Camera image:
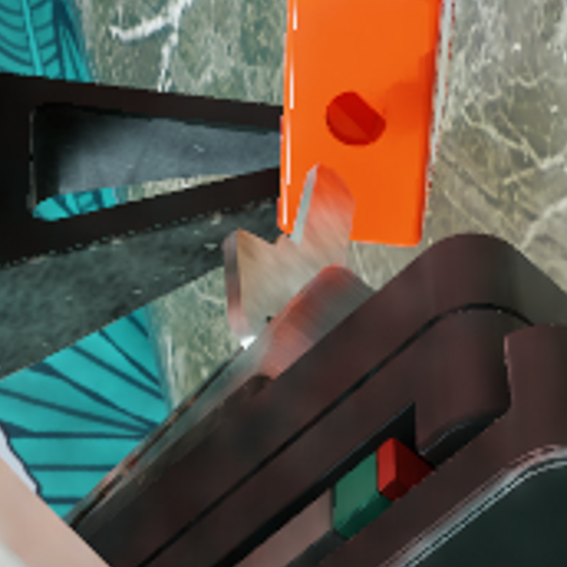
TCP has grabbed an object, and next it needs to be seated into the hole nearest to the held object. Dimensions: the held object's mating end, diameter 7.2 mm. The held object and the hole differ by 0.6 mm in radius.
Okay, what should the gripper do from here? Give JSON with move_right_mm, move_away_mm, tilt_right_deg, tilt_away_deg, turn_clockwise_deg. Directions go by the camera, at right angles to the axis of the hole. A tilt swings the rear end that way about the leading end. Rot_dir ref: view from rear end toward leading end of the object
{"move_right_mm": 0.8, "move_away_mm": -3.3, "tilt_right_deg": -1, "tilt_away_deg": 8, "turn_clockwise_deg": 0}
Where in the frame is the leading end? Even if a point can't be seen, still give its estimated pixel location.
(333, 179)
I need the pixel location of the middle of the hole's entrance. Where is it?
(356, 118)
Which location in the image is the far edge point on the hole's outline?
(349, 145)
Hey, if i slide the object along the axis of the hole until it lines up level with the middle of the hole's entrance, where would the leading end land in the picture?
(344, 138)
